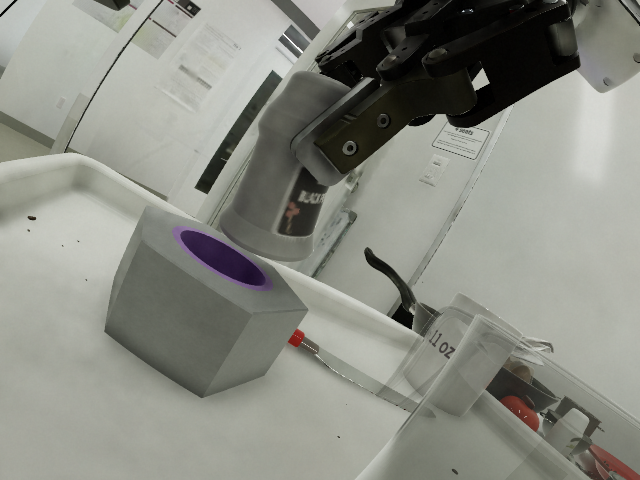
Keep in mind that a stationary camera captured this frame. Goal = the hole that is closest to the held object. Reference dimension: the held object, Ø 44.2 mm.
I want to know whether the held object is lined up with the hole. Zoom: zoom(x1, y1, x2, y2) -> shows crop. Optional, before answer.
zoom(60, 10, 440, 390)
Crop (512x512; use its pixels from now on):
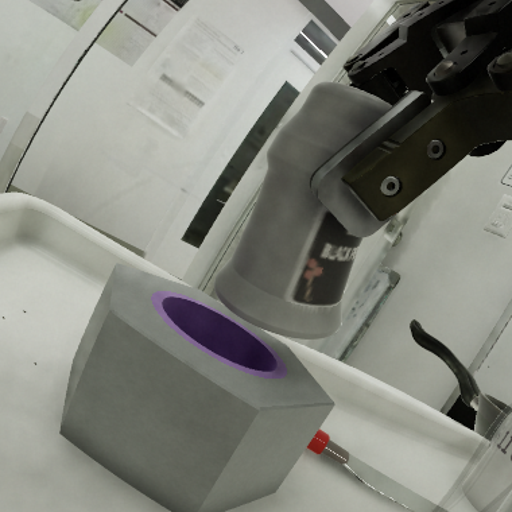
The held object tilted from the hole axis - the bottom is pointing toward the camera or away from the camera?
Away
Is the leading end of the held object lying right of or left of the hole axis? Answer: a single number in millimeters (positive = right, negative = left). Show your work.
Bottom at x=277, y=302, hole at x=220, y=332
Gap along the axis ≈ 19.8 mm
Pushed straight in, it lands at x=247, y=351
Its miss has a component of 33.1 px right
Scale that way ≈ 2.91 px/mm
Offset = 33.1 / 2.91 = 11.4 mm
Answer: +11.4
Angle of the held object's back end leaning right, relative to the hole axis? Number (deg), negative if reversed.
-11
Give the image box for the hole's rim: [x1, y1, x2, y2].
[162, 296, 277, 371]
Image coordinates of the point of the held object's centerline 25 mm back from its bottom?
x=303, y=233
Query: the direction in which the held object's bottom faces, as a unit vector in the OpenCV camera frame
[-0.39, 0.85, 0.36]
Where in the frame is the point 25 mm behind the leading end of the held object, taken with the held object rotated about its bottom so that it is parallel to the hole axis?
x=317, y=238
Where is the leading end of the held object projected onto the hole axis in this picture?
x=249, y=283
